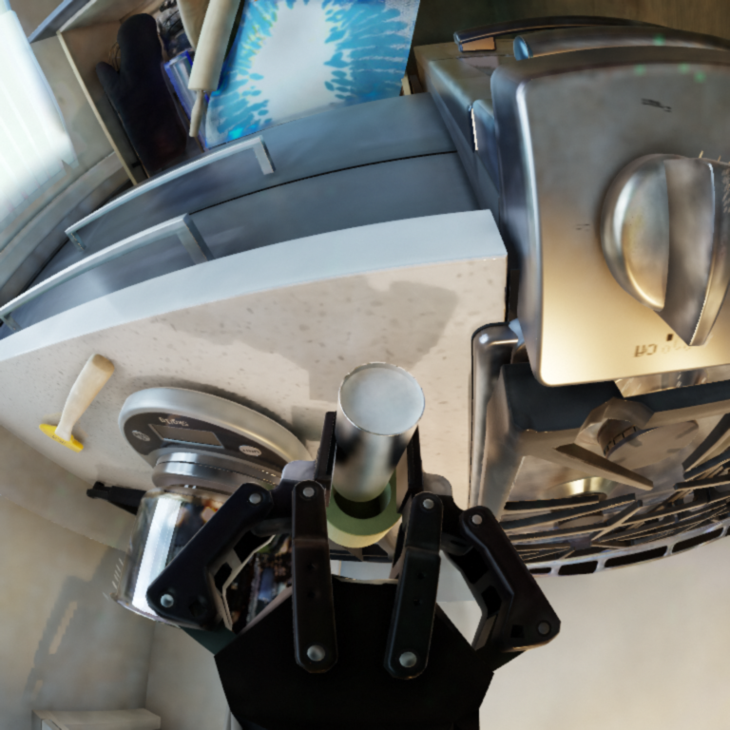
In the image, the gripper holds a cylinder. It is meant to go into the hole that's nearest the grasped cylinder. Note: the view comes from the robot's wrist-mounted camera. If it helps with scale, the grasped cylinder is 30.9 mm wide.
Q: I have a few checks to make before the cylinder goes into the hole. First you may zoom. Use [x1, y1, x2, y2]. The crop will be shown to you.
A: [260, 360, 440, 540]
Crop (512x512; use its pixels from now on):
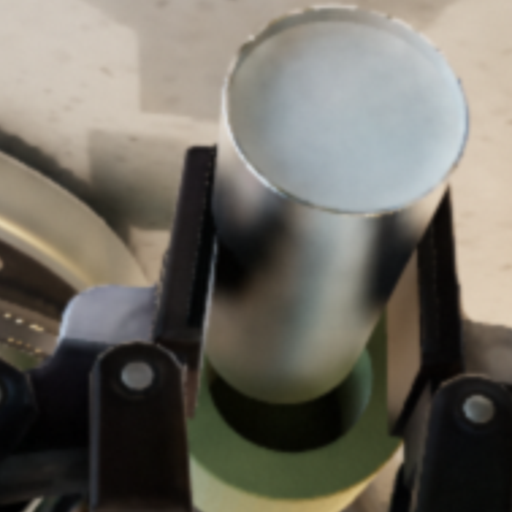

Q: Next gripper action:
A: Move the cylinder 4.4 mm right and 4.9 mm to the near side. Then guide it straight in.
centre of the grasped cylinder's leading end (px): (282, 326)
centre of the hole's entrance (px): (290, 373)
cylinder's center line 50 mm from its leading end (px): (317, 209)
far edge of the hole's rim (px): (314, 301)
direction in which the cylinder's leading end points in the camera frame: [-0.12, 0.60, 0.79]
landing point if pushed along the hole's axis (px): (276, 343)
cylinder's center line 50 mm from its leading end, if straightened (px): (317, 212)
